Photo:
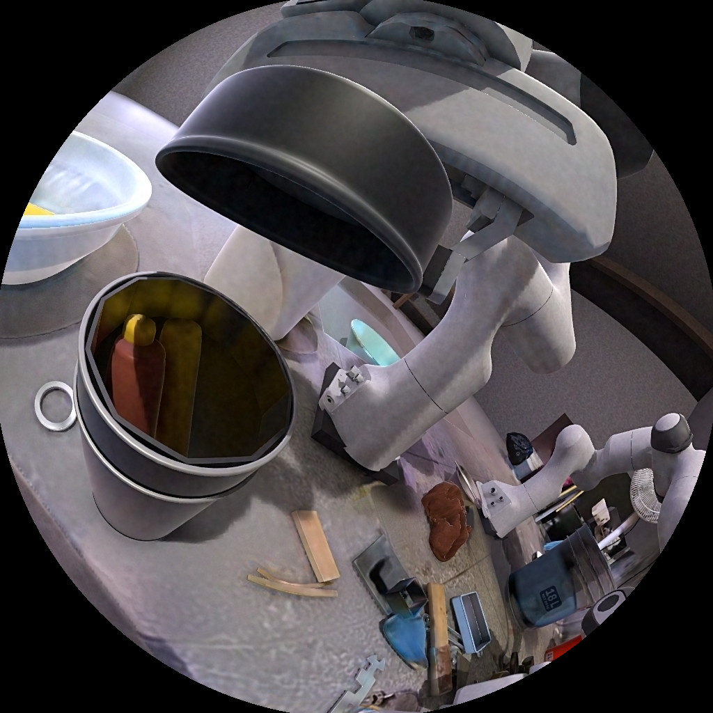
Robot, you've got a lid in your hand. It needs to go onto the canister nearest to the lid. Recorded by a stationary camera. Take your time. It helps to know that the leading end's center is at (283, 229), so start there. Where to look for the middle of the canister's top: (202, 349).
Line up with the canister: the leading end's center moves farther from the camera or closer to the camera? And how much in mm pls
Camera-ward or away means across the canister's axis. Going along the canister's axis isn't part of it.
11.0 mm closer

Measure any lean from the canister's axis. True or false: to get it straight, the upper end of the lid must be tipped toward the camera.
True

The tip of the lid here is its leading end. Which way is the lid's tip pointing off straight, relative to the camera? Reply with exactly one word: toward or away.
toward

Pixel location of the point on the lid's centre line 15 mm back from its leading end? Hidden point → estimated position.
(308, 188)

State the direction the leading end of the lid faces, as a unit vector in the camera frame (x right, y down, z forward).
[-0.46, 0.87, 0.15]

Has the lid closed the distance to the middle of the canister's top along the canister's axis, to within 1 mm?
no

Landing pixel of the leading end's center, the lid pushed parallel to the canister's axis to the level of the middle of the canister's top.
(209, 329)

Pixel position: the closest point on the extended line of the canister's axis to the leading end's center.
(282, 238)
